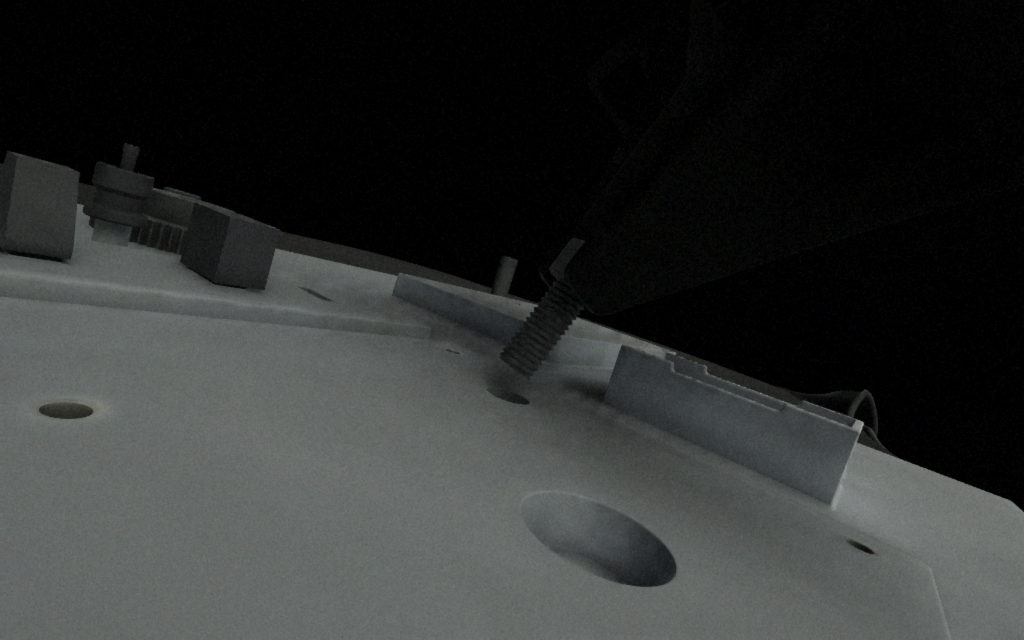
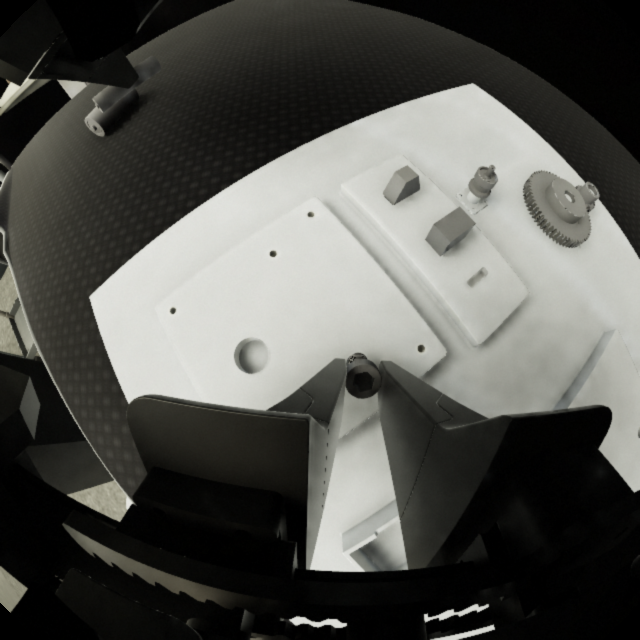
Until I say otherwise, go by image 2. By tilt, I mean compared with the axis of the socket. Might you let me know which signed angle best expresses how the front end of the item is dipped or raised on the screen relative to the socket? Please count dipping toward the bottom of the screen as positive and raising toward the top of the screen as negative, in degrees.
-20.6°
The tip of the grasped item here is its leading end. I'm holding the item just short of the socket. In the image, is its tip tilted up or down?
Up
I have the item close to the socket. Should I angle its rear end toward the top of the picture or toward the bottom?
Top
